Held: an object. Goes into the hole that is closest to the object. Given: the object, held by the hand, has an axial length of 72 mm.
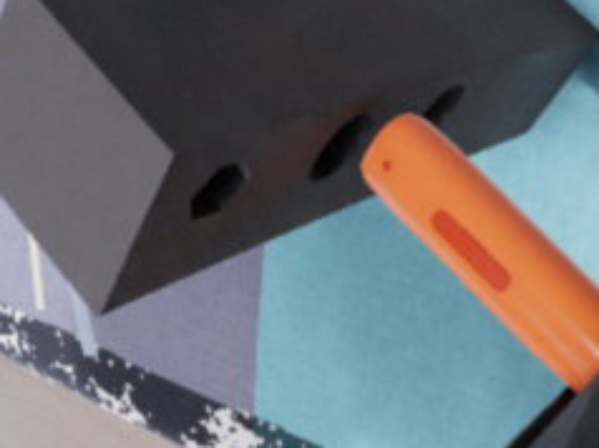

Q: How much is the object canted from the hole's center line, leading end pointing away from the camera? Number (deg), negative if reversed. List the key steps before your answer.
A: If it were straight, the object would be seen about 72° from end-on
It's seen about 67° from end-on
Its rear end leans 72 - 67 = 5° nearer to the camera, so its leading end points further from the camera
Answer: 5
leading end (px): (384, 139)
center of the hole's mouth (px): (342, 146)
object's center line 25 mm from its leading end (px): (480, 235)
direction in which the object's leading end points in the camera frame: [-0.70, -0.69, 0.18]
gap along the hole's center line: 6.0 mm
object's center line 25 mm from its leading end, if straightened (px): (482, 237)
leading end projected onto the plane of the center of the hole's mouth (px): (362, 117)
